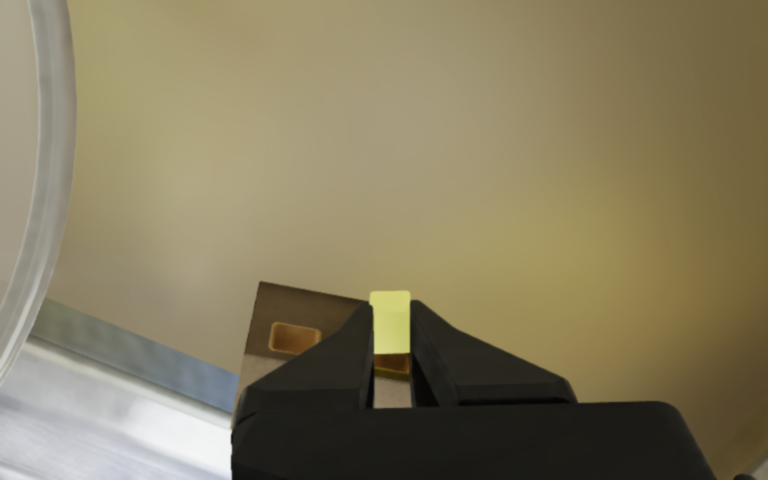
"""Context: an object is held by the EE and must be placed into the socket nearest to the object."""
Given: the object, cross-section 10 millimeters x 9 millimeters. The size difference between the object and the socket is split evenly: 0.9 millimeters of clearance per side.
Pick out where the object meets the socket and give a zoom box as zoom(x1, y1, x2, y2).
zoom(310, 280, 440, 410)
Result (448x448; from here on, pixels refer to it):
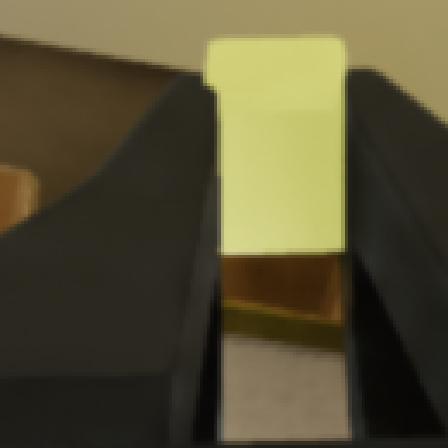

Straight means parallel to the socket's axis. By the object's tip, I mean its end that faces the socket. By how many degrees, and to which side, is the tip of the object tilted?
16° to the right

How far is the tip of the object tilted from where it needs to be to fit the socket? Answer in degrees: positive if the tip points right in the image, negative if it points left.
+16°

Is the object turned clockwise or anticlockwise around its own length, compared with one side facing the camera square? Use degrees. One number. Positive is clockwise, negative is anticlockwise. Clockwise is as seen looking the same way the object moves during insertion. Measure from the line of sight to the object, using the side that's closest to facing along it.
3

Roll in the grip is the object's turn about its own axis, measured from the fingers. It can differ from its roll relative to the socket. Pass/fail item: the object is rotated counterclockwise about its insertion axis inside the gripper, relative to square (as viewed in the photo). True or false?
False

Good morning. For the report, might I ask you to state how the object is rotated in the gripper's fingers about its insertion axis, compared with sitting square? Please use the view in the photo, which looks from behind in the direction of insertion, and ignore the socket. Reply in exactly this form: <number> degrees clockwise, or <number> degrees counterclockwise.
4 degrees clockwise

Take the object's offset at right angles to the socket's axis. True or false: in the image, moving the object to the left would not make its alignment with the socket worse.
False

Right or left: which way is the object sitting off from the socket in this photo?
left

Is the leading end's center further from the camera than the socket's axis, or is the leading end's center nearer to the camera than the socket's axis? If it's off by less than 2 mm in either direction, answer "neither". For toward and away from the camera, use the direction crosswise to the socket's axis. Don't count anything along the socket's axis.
Nearer

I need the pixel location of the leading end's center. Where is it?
(282, 223)

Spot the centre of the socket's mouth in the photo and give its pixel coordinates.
(282, 265)

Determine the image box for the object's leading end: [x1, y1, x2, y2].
[212, 185, 350, 262]

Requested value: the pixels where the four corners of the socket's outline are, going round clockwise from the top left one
(207, 208), (354, 234), (360, 324), (207, 296)

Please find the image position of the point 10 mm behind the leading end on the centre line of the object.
(276, 111)

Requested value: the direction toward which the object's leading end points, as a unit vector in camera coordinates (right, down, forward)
[0.05, 0.87, 0.49]

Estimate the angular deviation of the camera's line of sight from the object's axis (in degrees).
53

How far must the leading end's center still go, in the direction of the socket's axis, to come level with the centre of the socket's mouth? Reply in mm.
7.0 mm

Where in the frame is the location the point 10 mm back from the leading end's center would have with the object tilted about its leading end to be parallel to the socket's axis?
(315, 115)

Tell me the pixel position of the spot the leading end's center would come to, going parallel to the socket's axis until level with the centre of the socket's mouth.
(260, 296)
